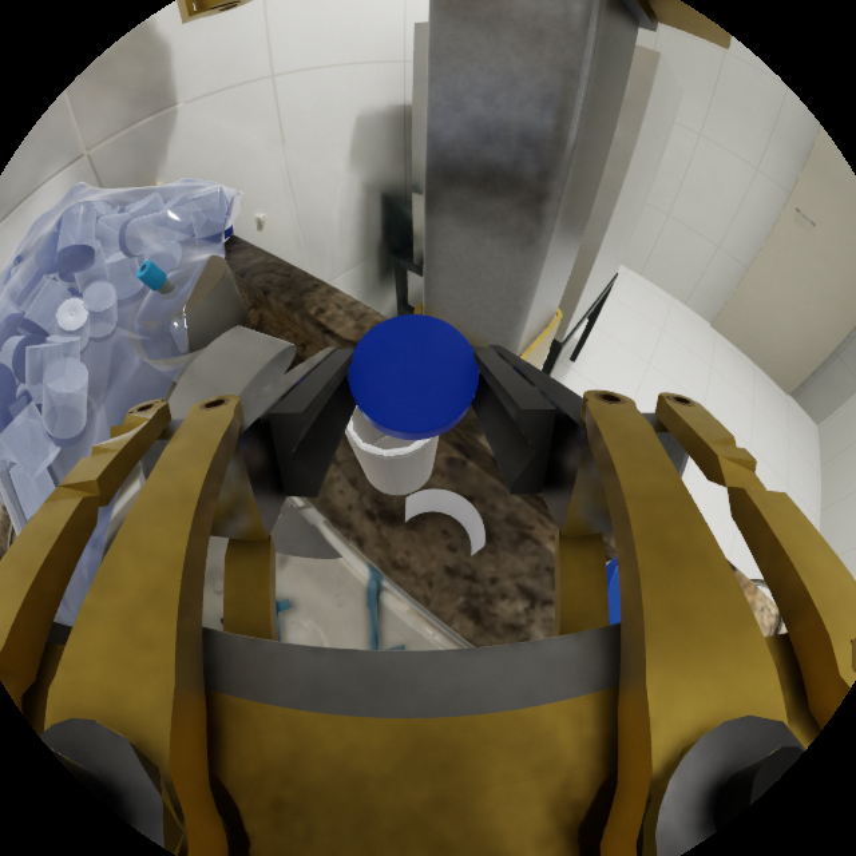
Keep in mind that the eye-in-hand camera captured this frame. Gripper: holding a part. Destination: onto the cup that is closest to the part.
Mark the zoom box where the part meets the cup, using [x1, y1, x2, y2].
[310, 310, 550, 550]
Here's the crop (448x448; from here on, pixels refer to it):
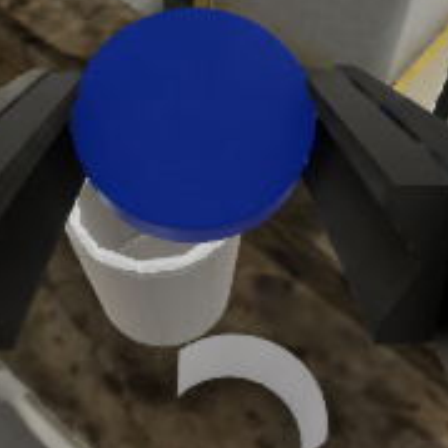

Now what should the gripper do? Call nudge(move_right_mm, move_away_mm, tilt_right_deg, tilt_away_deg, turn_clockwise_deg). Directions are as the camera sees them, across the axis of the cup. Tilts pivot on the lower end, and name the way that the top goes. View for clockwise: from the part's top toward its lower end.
nudge(-9.7, 1.5, 1, 15, 0)

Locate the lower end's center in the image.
(193, 130)

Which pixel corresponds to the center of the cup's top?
(152, 188)

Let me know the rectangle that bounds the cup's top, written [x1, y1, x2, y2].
[67, 121, 237, 265]

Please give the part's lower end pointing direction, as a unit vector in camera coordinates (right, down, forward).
[-0.03, 0.26, 0.97]

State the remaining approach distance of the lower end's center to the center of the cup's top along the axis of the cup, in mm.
22.0 mm

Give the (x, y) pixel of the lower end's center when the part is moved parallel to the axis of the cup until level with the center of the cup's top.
(194, 190)
